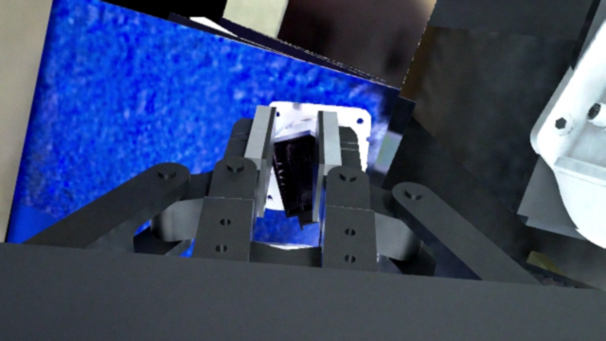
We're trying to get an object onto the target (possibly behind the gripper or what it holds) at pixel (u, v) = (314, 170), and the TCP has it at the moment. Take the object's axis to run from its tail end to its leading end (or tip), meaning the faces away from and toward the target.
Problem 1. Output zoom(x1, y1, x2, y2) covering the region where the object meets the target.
zoom(170, 20, 410, 260)
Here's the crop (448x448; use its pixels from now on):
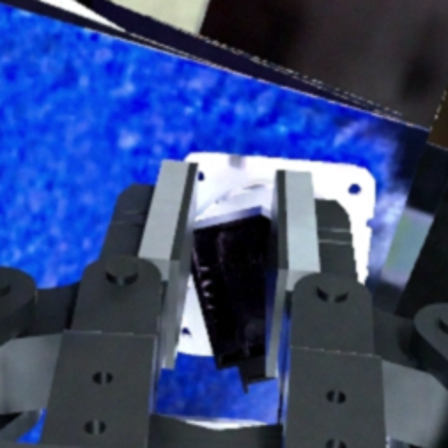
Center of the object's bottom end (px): [245, 292]
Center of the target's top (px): [270, 282]
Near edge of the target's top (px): [268, 185]
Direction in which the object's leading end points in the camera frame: [0.00, -0.29, 0.96]
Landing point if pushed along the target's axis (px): [246, 277]
